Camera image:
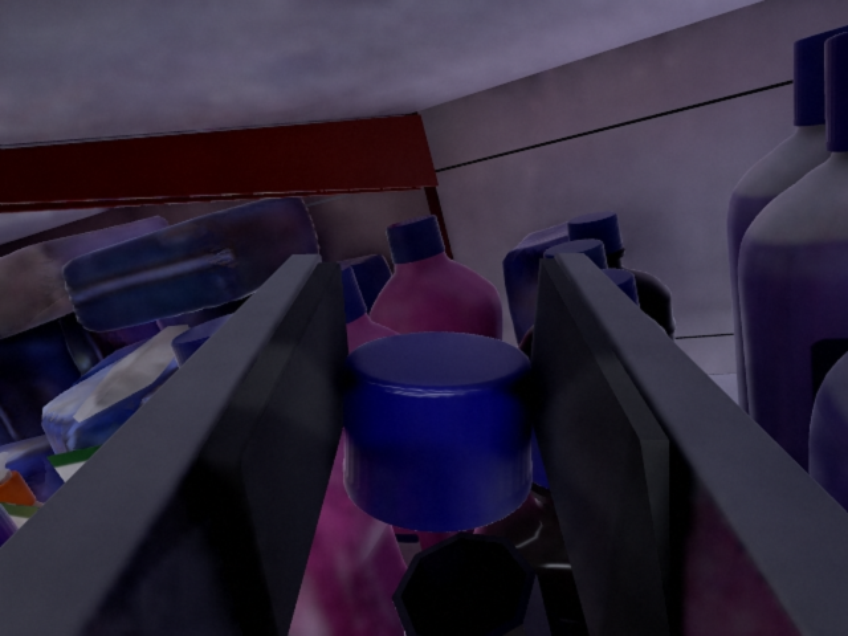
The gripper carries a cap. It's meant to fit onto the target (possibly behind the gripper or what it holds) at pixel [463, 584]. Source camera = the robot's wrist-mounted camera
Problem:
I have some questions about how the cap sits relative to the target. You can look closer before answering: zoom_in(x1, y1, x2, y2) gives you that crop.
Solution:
zoom_in(200, 216, 620, 636)
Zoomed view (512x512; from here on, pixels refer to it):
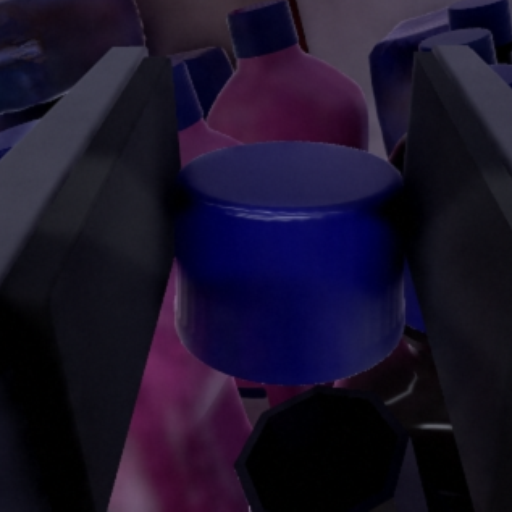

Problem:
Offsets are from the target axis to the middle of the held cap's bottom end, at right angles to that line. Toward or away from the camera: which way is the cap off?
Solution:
Away from the camera

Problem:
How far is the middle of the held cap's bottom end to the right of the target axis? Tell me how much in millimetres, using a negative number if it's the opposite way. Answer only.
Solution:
1.1

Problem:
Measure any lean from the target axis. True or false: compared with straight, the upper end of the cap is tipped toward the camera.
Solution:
False

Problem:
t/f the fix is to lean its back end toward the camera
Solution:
true

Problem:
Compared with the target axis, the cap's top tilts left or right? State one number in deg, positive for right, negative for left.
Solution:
15

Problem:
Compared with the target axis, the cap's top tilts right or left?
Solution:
right
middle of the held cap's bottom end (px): (289, 312)
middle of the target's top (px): (320, 449)
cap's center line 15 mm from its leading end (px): (289, 201)
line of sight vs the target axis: 45 degrees
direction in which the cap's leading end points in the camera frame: [0.01, 0.97, 0.24]
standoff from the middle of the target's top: 18.3 mm
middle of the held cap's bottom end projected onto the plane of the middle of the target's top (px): (322, 424)
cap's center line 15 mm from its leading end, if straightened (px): (258, 208)
